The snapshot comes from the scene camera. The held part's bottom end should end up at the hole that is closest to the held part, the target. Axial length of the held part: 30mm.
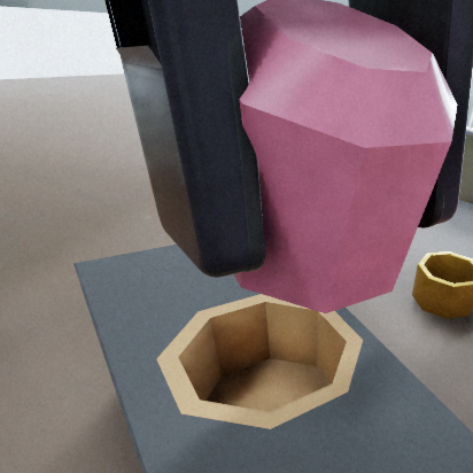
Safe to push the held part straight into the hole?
Not yet. Swing the held part's upper end 6° left and 13° to the far side, pivoting on its leading end. Shift the held part 8.8 mm left and 4.5 mm to the far side. Then push it straight in.
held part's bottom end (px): [314, 241]
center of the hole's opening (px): [267, 348]
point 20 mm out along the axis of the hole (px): [259, 262]
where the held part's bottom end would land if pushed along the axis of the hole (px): [313, 361]
